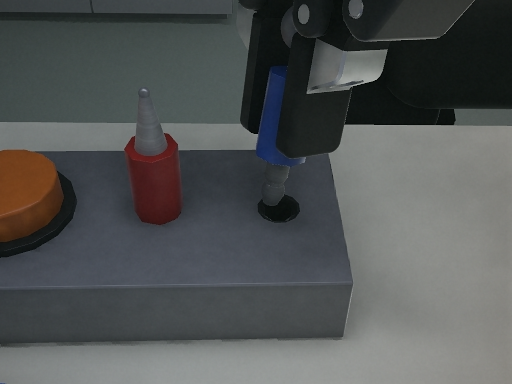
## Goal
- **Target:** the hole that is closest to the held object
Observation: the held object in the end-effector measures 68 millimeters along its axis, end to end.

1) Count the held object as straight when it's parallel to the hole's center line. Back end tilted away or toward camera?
away
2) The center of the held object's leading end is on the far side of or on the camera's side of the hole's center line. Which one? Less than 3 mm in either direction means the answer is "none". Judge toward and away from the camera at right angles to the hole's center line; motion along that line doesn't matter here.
Camera's side
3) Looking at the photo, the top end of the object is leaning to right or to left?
right
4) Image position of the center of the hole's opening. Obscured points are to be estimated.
(278, 207)
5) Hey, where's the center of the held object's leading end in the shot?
(270, 202)
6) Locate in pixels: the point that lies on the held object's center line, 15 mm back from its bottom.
(278, 163)
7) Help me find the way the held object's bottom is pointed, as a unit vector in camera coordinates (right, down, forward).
[-0.17, 0.88, 0.45]
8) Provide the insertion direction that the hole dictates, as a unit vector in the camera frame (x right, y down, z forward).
[-0.01, 0.75, 0.67]
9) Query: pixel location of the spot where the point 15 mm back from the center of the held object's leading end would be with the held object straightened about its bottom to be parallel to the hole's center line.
(271, 169)
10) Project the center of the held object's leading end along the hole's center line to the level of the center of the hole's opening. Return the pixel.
(269, 217)
